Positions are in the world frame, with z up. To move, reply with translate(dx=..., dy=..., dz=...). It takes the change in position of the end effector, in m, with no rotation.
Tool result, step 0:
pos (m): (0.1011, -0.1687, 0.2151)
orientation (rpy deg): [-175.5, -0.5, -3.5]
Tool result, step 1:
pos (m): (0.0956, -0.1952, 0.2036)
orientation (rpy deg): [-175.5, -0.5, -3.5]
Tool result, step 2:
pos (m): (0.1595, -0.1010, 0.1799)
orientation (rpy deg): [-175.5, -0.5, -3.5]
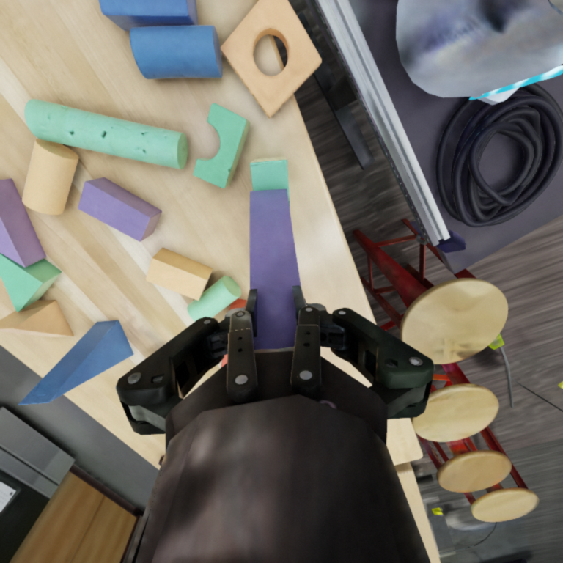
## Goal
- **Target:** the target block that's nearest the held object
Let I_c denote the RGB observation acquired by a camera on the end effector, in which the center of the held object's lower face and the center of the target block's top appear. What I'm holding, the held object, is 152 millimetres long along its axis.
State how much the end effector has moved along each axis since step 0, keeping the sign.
(0.0584, 0.0677, -0.0352)
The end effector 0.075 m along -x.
translate(dx=-0.0750, dy=0.0000, dz=0.0000)
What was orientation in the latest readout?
[-175.5, -0.5, -3.5]
